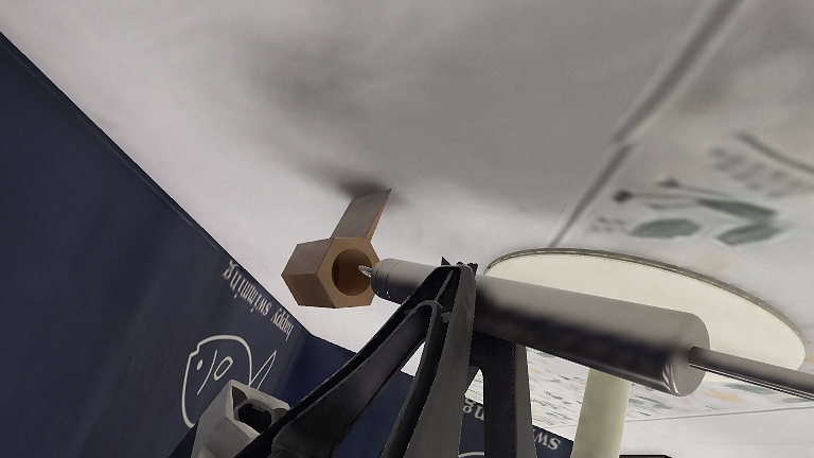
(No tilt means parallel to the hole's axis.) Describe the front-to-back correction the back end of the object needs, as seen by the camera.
Leaning away from the camera
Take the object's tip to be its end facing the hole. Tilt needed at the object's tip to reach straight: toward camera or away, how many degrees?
Toward, 3°
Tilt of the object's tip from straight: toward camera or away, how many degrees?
Away, 3°
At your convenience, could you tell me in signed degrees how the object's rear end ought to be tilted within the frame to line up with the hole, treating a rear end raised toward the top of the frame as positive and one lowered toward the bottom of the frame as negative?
+8°
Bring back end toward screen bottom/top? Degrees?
Toward screen top, 8°
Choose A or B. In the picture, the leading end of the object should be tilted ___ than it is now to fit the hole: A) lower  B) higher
A
